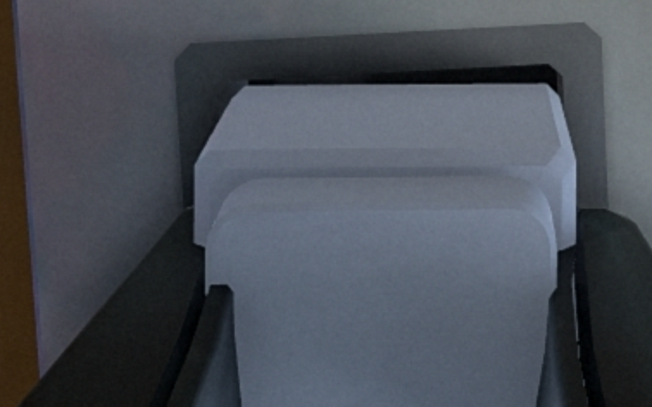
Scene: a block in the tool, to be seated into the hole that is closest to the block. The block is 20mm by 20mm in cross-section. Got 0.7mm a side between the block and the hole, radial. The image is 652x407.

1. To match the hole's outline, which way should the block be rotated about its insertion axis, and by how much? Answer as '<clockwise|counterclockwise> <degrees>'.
counterclockwise 3

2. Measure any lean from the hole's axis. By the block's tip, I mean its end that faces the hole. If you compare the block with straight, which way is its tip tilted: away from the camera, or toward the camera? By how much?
Away from the camera, 5 degrees
